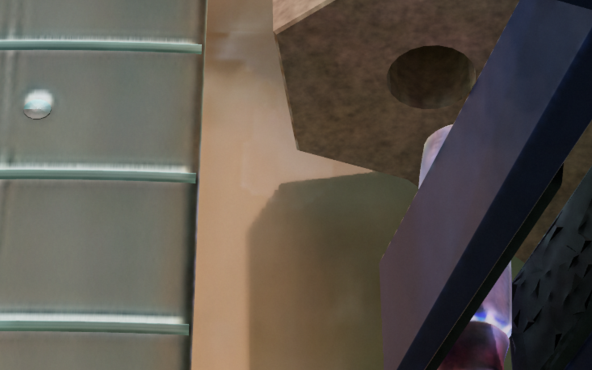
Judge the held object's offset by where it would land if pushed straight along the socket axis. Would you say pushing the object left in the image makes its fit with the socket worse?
No
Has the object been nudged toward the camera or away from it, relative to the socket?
Toward it
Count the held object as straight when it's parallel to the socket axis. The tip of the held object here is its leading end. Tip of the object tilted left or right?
Right
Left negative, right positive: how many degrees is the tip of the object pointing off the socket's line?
2°
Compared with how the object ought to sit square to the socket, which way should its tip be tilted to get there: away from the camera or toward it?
Away from the camera
